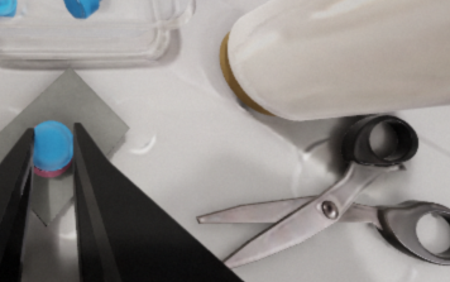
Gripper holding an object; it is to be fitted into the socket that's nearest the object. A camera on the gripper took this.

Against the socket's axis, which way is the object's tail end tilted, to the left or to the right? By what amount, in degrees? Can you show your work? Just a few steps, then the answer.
Leading end at [49, 148]
10 mm back along its center line: [51, 145]
If it were straight, that would be at [51, 148]
The difference has a component of 0.7 px to the left
At about 2.4 px/mm, that's 0.7 / 2.4 = 0.3 mm
Its tail end leans asin(0.3 / 10) = 2° that way, so its leading end points to the right
Answer: 2° left
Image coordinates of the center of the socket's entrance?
[49, 148]
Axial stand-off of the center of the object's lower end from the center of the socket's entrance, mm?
Hard to tell from nearly end-on: about 0 to 10 mm. A look from the side would help.
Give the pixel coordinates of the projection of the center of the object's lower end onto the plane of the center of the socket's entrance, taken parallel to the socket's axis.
[48, 148]
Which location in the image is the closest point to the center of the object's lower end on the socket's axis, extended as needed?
[50, 148]
